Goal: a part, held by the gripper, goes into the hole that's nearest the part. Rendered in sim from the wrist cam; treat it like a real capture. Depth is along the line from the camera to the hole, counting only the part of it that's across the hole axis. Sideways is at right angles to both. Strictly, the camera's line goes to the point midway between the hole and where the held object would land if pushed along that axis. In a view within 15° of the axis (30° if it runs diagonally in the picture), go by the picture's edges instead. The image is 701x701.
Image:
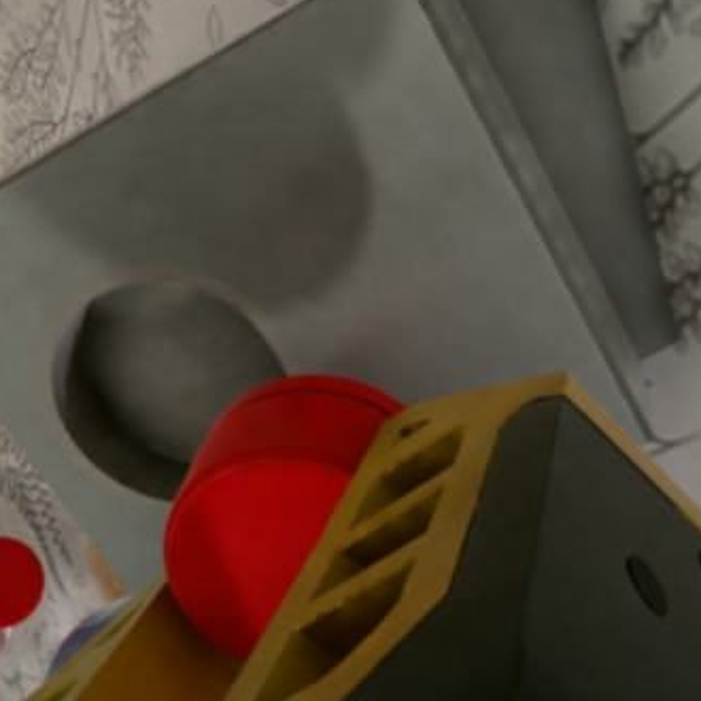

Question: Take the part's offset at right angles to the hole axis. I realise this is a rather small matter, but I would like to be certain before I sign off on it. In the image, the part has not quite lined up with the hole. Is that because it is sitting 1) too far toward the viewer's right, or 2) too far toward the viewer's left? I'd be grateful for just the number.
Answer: 1

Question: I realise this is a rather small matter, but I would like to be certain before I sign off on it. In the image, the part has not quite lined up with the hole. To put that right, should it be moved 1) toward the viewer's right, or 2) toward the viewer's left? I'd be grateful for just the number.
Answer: 2
